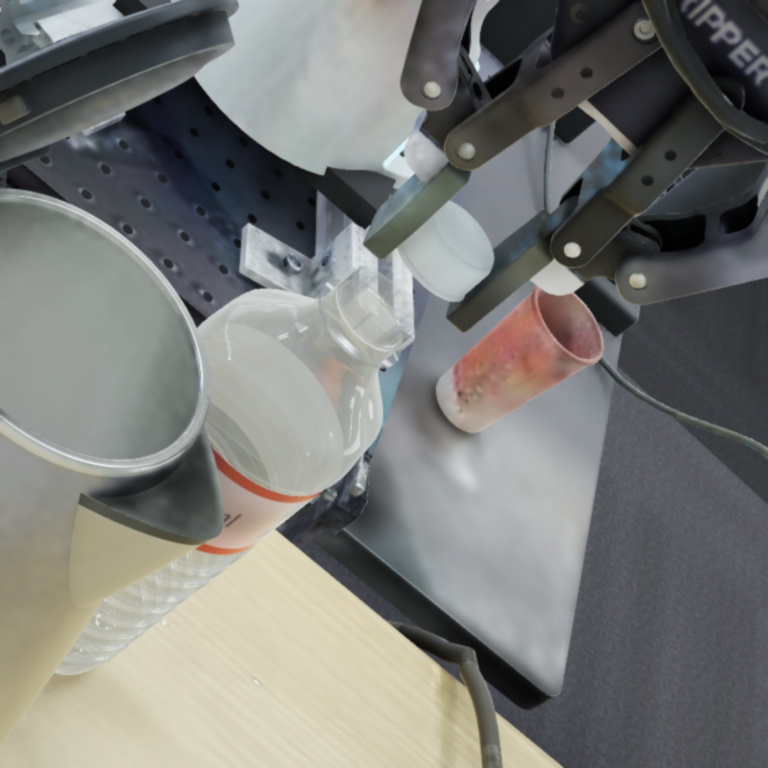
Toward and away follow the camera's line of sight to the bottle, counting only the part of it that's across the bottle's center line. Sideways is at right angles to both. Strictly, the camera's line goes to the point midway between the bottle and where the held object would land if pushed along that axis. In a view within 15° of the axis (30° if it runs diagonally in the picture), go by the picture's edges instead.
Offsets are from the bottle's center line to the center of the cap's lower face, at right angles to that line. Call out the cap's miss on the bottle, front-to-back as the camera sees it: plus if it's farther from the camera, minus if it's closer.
+3.7 mm

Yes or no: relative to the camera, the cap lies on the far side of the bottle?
Yes

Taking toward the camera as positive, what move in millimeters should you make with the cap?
3.7 mm
